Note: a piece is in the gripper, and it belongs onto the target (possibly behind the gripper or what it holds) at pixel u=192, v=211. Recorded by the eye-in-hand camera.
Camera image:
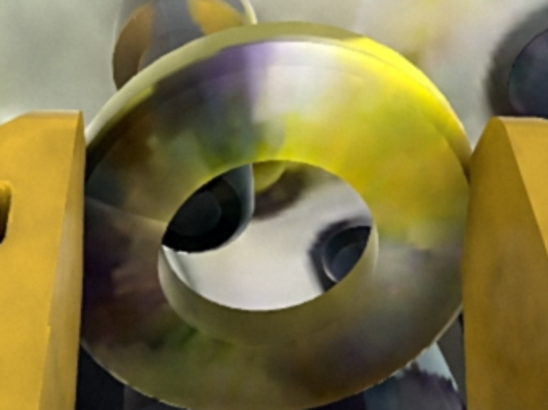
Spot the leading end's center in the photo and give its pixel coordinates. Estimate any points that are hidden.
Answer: [261, 220]

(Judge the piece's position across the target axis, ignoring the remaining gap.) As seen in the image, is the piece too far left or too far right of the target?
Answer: Too far right

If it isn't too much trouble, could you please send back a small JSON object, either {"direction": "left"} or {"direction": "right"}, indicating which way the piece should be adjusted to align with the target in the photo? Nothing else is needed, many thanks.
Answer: {"direction": "left"}

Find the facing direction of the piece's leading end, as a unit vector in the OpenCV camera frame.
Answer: [-0.04, -0.53, 0.85]

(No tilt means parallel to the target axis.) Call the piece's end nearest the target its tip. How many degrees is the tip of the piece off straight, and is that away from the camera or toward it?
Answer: 6°, away from the camera

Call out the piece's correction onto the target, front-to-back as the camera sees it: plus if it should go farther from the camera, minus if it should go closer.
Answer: +1.8 mm

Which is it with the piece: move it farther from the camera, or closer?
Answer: Move it farther from the camera, 1.8 mm.

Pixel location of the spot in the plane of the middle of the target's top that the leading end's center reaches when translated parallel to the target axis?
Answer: [258, 191]

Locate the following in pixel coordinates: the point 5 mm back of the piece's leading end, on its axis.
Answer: [264, 252]

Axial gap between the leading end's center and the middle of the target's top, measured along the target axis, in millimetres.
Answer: 4.1 mm

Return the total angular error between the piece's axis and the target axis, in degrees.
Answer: 6
